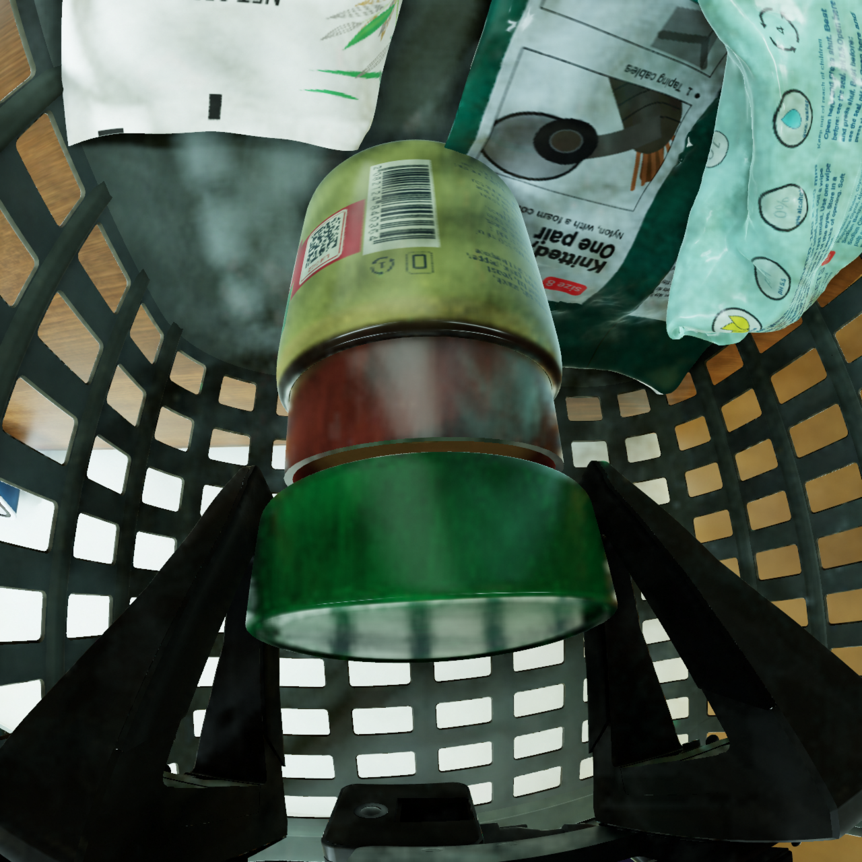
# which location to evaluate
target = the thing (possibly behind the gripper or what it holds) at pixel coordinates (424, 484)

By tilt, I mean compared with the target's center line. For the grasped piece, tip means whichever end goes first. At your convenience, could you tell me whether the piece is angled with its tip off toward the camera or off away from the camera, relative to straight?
Away
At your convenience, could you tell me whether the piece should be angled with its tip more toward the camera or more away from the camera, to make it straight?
Toward
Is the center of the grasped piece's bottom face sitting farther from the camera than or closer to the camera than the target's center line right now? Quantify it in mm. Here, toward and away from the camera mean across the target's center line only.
2.4 mm closer
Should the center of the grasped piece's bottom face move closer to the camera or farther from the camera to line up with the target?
farther
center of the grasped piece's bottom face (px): [427, 545]
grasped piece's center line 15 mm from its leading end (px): [431, 617]
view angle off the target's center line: 76 deg
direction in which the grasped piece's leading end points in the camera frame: [-0.05, -0.79, 0.61]
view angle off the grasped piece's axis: 68 deg
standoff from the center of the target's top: 13.2 mm
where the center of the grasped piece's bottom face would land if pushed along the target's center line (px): [424, 481]
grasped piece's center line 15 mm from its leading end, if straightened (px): [431, 619]
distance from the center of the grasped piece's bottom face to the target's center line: 2.4 mm
